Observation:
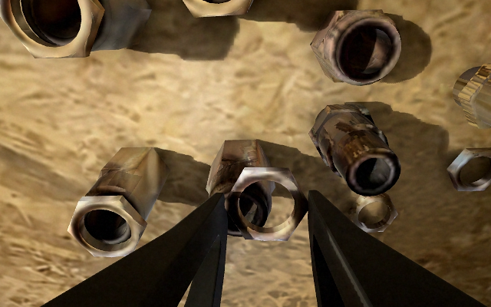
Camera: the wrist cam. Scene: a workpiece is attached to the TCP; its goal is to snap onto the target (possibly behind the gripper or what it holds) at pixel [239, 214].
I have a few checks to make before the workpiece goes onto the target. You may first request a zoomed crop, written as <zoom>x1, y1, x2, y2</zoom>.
<zoom>140, 60, 340, 260</zoom>
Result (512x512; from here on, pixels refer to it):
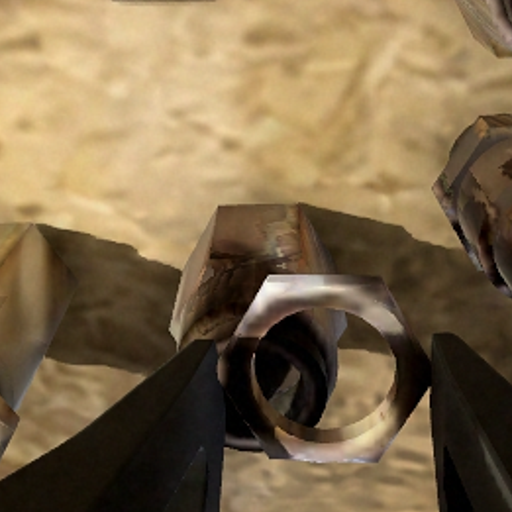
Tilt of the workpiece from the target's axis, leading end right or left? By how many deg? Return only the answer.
right, 4 deg
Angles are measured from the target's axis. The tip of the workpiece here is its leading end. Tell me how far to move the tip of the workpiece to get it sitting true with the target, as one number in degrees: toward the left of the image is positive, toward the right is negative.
4°
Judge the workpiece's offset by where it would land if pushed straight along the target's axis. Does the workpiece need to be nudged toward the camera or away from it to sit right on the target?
Away from it
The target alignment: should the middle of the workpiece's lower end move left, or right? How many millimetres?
left, 9.7 mm
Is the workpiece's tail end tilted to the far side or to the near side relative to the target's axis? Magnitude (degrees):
near side, 9 deg
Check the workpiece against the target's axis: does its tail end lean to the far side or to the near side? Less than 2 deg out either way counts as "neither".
near side
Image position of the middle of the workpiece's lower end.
(324, 364)
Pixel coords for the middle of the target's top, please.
(255, 394)
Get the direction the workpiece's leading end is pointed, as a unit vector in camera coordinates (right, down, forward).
[0.08, -0.26, 0.96]
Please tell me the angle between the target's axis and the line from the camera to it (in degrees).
35 deg
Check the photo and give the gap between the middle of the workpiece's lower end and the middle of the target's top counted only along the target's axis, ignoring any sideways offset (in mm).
6.4 mm
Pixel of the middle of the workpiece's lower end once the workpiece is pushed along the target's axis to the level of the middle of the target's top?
(321, 340)
